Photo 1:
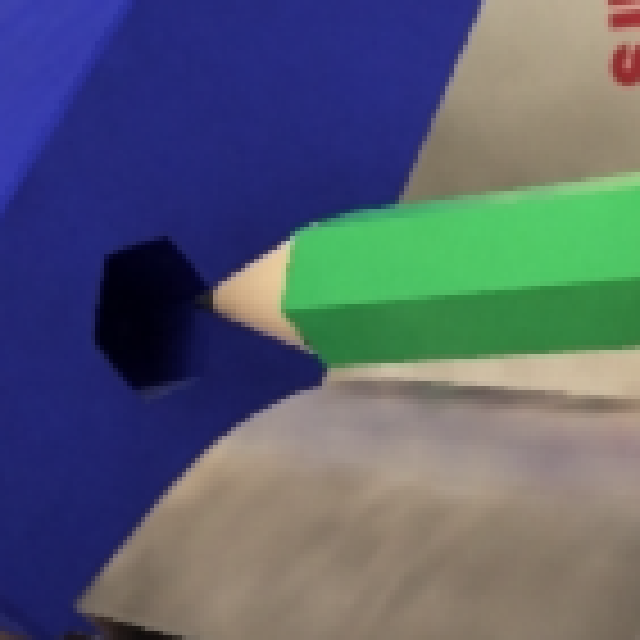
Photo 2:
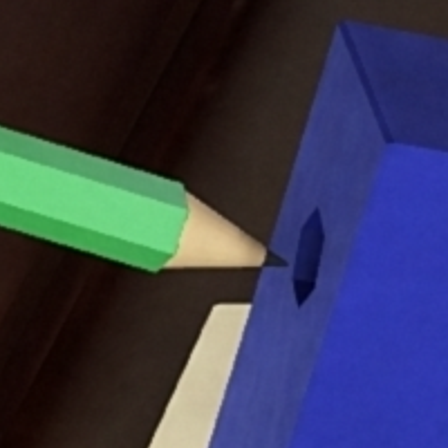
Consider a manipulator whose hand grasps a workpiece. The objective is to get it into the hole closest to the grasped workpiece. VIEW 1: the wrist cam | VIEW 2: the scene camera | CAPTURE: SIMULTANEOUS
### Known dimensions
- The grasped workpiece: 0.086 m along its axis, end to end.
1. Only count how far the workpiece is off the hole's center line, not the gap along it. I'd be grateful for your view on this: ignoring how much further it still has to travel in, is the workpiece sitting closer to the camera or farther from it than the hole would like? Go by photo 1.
farther

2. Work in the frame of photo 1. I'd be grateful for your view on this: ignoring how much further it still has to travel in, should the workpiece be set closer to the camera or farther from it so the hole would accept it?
closer

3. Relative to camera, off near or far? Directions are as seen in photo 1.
Far

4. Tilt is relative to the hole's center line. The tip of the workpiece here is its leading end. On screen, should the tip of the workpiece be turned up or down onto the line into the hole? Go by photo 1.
down

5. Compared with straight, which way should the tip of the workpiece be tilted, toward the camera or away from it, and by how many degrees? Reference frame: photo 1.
Toward the camera, 8.0°
